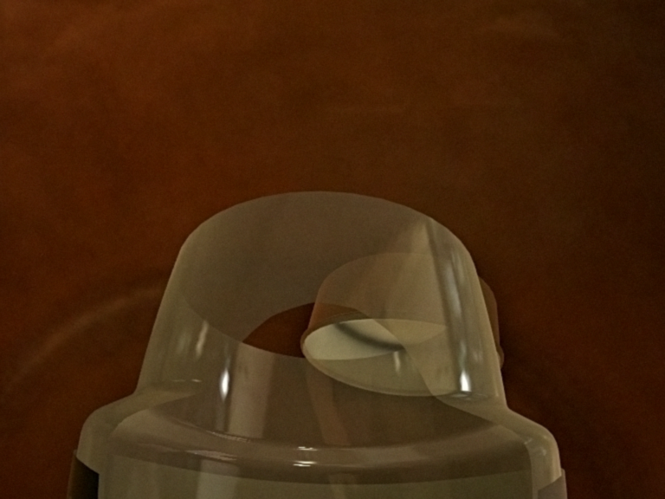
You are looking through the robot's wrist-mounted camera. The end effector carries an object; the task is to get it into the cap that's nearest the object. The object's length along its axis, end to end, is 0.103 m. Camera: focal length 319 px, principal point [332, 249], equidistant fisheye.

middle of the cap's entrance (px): [400, 366]
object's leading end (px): [324, 308]
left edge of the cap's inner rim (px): [303, 350]
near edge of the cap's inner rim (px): [419, 318]
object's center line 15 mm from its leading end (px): [319, 435]
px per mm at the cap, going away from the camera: 1.9
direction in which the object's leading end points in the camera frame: [0.02, -0.77, 0.64]
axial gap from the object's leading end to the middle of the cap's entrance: 4.8 mm
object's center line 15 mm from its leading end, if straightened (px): [291, 431]
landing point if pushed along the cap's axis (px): [333, 276]
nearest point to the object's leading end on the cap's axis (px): [397, 389]
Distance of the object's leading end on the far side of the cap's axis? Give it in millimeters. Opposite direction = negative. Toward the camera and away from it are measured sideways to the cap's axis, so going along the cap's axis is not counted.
-27.1
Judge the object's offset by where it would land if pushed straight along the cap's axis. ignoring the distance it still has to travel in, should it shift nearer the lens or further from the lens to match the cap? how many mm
further from the lens, 27.1 mm
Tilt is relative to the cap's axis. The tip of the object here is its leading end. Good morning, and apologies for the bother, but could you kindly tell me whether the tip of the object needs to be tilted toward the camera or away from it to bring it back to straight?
Away
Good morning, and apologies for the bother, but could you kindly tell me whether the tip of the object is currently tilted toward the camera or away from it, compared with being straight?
Toward
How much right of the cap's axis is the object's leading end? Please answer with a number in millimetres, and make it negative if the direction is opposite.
-12.5
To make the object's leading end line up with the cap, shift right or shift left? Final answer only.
right
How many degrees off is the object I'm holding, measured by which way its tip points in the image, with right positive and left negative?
-11°
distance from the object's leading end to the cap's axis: 29.9 mm
